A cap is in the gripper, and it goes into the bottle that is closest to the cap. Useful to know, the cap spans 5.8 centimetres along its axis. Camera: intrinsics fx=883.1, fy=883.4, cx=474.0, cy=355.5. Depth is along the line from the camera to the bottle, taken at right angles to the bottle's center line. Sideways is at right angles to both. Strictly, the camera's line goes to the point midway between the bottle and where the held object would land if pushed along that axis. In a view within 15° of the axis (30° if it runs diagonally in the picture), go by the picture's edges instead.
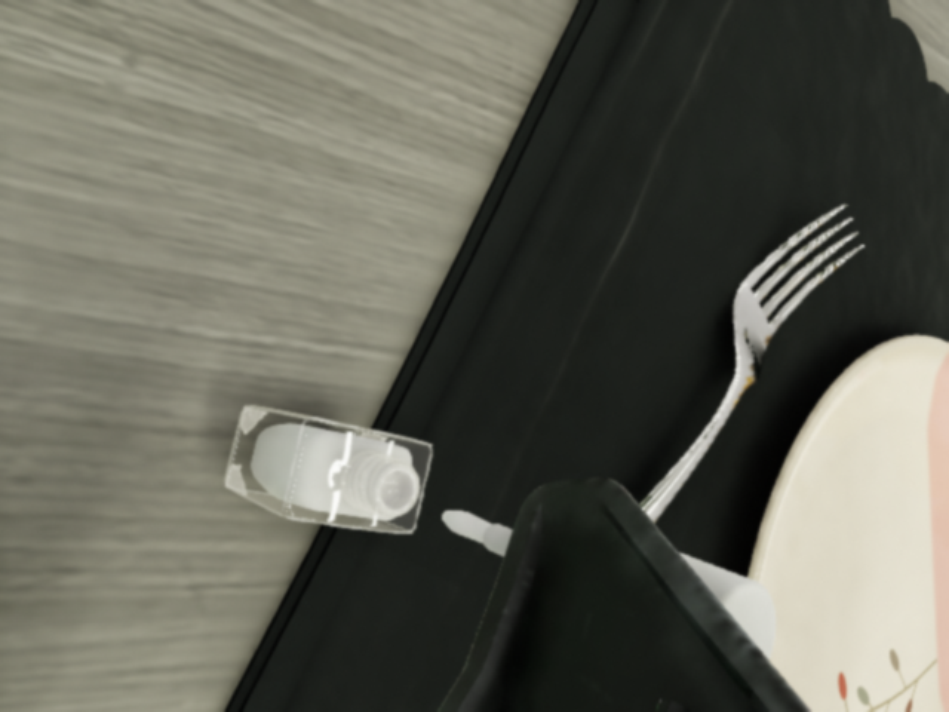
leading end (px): x=447, y=516
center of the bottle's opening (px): x=398, y=490
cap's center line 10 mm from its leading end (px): x=485, y=533
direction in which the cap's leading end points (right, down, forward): [-0.62, -0.13, 0.77]
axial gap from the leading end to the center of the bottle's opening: 21.1 mm
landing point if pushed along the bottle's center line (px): x=381, y=493
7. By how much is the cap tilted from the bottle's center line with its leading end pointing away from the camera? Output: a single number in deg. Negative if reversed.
-3
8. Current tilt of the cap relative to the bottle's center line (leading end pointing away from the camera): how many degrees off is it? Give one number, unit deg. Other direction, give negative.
-3
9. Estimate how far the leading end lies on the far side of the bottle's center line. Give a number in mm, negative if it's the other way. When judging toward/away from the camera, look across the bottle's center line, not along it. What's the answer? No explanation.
-3.3
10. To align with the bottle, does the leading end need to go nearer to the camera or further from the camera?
further
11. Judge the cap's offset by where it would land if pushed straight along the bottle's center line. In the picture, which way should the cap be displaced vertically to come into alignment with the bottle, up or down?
Up
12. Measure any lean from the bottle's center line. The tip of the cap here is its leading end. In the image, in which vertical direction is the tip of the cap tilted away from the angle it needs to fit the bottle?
Up
